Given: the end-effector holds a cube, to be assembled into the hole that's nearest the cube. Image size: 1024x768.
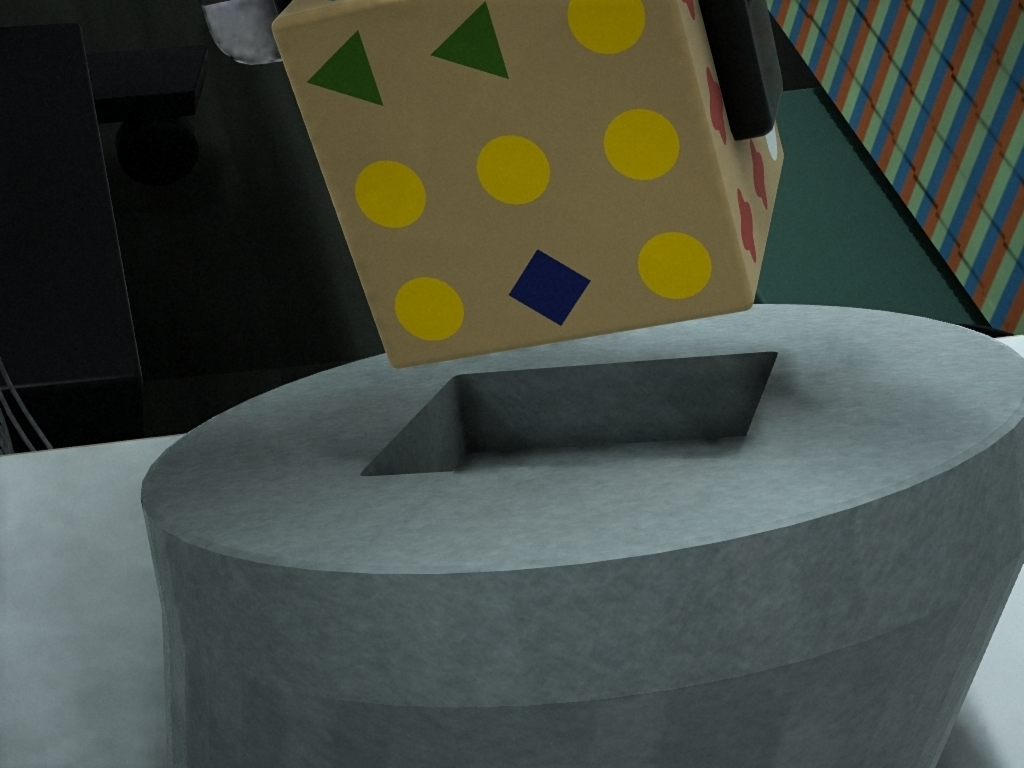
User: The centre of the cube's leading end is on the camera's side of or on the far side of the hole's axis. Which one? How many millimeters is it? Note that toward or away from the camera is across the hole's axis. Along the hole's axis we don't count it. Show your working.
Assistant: Leading end at (598, 261), hole at (581, 409)
Gap along the axis ≈ 25.8 mm
Pushed straight in, it lands at (617, 413)
Its miss has a component of 7.7 px towards the camera
Scale that way ≈ 1.58 px/mm
Offset = 7.7 / 1.58 = 4.9 mm
So: camera's side, 4.9 mm
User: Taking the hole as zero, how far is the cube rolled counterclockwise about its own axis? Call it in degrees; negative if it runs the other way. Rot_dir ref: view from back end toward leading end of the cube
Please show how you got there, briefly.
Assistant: Across its leading end, its midline runs from (434, 291) to (771, 230)
Matched to the hole, that would run from (433, 292) to (772, 228)
So it's rolled about 1° clockwise
So: -1
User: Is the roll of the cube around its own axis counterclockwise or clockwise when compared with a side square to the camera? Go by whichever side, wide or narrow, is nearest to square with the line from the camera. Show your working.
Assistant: Across its leading end, its midline runs from (434, 291) to (771, 230)
Square to the camera, that would run from (428, 311) to (769, 210)
So it's rolled about 16° clockwise
So: clockwise
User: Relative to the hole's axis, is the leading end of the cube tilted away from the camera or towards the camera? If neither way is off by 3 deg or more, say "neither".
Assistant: away
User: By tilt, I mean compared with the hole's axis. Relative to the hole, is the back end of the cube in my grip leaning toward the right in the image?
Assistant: No
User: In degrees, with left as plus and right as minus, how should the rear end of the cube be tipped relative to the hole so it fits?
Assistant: -9°
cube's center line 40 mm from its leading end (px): (530, 31)
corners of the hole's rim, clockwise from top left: (454, 374), (779, 350), (739, 453), (356, 477)
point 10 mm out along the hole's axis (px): (573, 352)
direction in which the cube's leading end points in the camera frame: [0.28, 0.86, 0.43]
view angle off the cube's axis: 67 deg
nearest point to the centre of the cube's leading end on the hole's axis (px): (561, 260)
